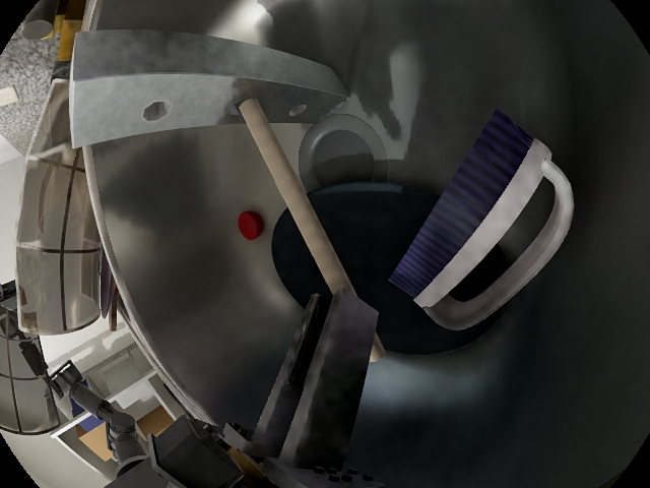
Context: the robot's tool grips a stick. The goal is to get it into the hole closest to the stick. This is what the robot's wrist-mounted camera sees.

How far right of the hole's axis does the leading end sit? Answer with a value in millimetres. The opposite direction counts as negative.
4
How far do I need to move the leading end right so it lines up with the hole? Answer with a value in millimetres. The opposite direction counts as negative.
-4
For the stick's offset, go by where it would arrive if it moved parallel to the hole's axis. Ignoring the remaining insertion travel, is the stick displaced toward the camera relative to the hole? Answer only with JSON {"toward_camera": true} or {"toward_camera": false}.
{"toward_camera": true}
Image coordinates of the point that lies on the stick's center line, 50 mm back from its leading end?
(288, 184)
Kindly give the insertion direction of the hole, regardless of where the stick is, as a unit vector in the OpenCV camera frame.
[-0.46, -0.89, -0.06]
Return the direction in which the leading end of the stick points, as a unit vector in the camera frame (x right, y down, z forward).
[-0.45, -0.89, -0.05]
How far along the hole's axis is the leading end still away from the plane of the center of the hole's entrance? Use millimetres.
5 mm
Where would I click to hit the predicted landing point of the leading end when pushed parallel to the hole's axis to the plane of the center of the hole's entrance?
(244, 98)
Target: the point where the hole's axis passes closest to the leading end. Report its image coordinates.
(243, 114)
